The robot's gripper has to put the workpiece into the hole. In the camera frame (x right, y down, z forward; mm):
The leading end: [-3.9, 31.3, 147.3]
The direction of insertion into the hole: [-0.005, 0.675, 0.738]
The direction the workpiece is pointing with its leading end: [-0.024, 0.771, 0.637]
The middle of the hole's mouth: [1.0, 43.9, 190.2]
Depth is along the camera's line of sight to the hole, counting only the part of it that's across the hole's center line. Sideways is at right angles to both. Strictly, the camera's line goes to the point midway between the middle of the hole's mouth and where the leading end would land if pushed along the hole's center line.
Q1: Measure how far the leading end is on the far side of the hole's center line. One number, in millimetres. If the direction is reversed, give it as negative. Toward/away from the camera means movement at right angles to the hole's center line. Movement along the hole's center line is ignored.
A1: -19.6
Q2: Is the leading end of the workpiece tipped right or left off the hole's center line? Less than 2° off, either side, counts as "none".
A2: none
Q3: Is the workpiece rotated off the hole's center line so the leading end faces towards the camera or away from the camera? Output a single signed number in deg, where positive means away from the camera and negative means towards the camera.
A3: -8
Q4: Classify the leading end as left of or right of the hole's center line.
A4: left
